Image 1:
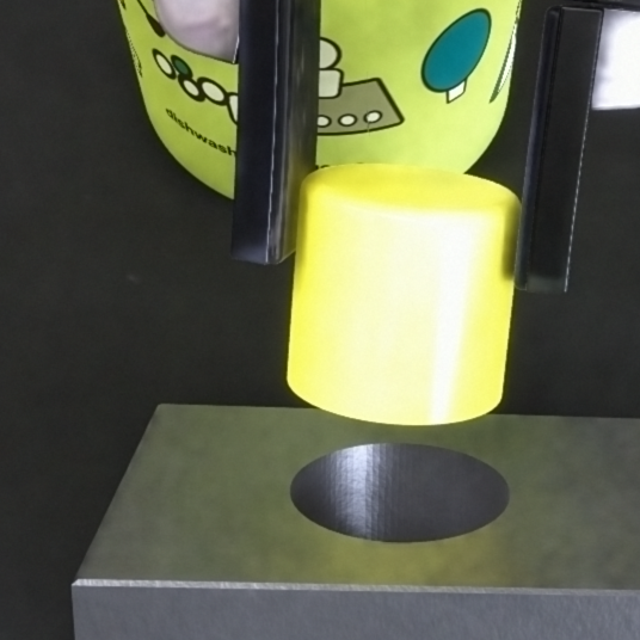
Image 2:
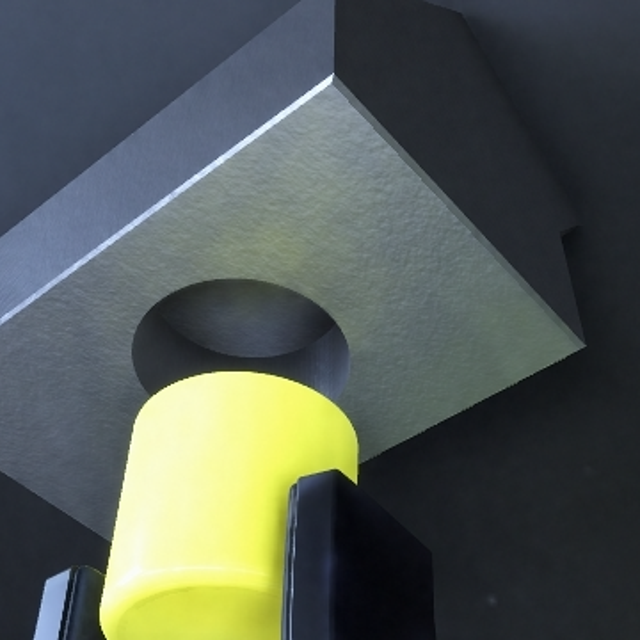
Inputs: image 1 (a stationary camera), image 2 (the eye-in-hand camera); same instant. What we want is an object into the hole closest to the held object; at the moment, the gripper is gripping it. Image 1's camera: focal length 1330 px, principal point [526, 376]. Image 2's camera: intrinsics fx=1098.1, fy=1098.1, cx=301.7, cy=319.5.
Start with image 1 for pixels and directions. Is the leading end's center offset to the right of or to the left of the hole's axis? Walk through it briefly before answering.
Leading end at [395, 385], hole at [400, 489]
Gap along the axis ≈ 16.1 mm
Pushed straight in, it lands at [392, 485]
Its miss has a component of 8.5 px to the left
Scale that way ≈ 6.78 px/mm
Offset = 8.5 / 6.78 = 1.3 mm
Answer: left
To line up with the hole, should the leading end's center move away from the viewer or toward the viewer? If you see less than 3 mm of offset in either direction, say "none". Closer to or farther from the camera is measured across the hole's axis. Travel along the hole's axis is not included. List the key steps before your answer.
Image 1: leading end at [395, 385], hole at [400, 489]
Image 2: leading end at [245, 444], hole at [241, 362]
Let g be the gap along the axis, d the offset away from image 1's camera, and s the offset to the right in image 1
s ≈ -1.3 mm
In image 1 it looks 14.9 mm out along the axis: 0.89 g + 0.45 d = 14.9
In image 2 it looks 1.8 mm across the axis (right is positive): 0.74 d - 0.68 s = 1.8
Solving: g = 16.1 mm, d = 1.2 mm
Answer: none
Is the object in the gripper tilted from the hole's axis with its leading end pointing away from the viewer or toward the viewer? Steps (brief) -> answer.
If it were straight, the object would be seen about 68° from end-on
It's seen about 70° from end-on
Its tail end leans 70 - 68 = 2° away from the viewer, so its leading end points toward the viewer
Answer: toward
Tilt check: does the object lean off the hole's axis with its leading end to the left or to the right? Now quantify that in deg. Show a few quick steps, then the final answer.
Leading end at [395, 385]
20 mm back along its center line: [407, 250]
If it were straight, that would be at [399, 251]
The difference has a component of 8.1 px to the right
At about 7.24 px/mm, that's 8.1 / 7.24 = 1.1 mm
Its tail end leans asin(1.1 / 20) = 3° that way, so its leading end points to the left
Answer: 3 degrees left
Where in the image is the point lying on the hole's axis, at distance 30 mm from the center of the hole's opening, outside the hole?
[407, 296]
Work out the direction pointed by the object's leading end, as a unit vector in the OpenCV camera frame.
[-0.12, 0.94, 0.33]
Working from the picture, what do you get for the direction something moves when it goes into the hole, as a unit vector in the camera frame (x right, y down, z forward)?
[-0.06, 0.93, 0.37]
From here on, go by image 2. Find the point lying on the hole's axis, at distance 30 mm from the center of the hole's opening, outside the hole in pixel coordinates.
[224, 526]
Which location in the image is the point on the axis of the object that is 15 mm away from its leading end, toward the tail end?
[236, 538]
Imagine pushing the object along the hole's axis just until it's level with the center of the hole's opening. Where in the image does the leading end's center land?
[253, 362]
